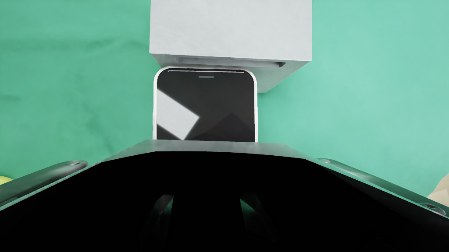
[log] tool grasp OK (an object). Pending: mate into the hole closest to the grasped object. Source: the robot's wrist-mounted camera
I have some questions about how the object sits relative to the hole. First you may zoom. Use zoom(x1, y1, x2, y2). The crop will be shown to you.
zoom(110, 0, 340, 230)
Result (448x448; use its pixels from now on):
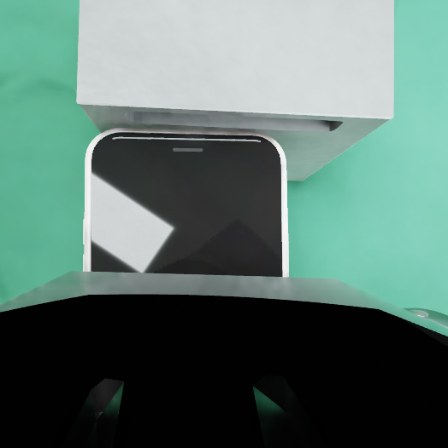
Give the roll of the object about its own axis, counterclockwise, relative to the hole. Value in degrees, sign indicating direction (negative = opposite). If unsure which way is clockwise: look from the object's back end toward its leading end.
-1
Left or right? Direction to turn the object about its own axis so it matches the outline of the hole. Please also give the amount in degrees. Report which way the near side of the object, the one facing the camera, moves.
Left, 1 degree
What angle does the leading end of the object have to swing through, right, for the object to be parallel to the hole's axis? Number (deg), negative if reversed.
1
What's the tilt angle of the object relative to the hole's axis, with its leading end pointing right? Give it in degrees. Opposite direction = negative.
-1
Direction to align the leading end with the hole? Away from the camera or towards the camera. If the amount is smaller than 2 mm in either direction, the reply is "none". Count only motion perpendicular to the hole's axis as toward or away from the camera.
Towards
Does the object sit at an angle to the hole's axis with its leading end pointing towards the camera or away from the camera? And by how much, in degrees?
Away, 1 degree
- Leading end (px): [188, 132]
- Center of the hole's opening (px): [234, 122]
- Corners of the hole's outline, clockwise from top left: [124, 110], [345, 121], [332, 132], [130, 123]
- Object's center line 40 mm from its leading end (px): [188, 236]
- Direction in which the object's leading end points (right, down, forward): [0.00, -1.00, 0.04]
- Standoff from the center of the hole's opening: 1 mm
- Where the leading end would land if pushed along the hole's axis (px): [188, 129]
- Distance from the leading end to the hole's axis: 19 mm
